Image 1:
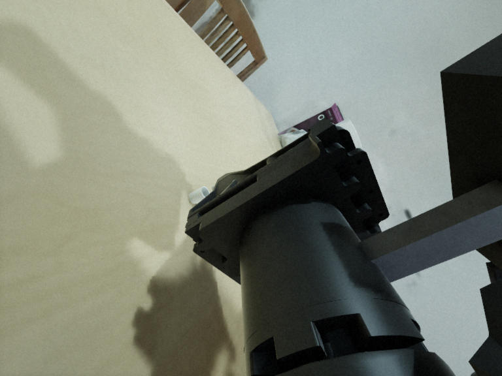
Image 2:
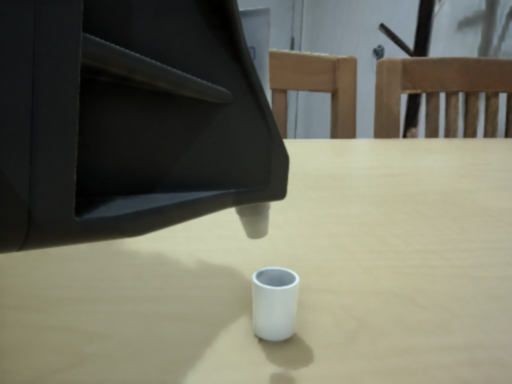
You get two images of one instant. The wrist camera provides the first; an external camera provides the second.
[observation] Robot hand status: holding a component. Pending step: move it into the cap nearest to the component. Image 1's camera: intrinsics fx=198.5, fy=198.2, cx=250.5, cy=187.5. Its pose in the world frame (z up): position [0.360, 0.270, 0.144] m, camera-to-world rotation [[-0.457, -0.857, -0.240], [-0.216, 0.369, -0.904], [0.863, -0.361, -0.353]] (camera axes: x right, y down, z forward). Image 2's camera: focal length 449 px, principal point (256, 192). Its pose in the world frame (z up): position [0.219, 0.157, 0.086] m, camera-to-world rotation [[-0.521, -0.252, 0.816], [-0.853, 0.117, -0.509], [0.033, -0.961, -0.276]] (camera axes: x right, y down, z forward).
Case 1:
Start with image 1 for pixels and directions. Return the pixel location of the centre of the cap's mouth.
(205, 192)
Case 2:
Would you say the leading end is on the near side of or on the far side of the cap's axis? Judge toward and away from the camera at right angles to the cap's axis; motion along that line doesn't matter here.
near side
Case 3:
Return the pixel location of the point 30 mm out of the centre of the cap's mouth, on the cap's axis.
(227, 182)
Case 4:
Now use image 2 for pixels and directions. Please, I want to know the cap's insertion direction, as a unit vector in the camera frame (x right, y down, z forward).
[-0.03, 0.96, 0.28]
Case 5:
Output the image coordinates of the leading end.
(257, 234)
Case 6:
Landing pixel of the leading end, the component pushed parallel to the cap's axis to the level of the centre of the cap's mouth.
(255, 280)
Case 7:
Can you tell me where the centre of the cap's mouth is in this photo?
(275, 277)
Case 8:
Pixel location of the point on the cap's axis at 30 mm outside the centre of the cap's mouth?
(280, 187)
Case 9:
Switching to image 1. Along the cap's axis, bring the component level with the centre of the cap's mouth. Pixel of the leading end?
(202, 194)
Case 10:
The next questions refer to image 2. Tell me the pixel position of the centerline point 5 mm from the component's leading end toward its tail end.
(255, 220)
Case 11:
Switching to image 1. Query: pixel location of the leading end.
(213, 188)
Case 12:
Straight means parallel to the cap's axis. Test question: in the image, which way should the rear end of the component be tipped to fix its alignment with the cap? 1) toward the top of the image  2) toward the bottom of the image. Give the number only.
1
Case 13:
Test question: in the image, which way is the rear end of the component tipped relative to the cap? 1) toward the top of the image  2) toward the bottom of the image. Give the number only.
2
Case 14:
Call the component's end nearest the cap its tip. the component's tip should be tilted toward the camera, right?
yes
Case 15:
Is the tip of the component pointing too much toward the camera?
No
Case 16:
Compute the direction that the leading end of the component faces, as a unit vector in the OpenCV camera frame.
[-0.82, 0.20, 0.54]
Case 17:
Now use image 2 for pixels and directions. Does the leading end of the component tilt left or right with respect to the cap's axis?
right
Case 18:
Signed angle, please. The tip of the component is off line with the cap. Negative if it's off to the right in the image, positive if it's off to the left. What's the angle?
-9°
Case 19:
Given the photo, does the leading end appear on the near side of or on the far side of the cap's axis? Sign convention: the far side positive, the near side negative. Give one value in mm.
-2.8
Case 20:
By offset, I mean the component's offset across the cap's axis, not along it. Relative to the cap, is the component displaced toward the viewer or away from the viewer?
Toward the viewer
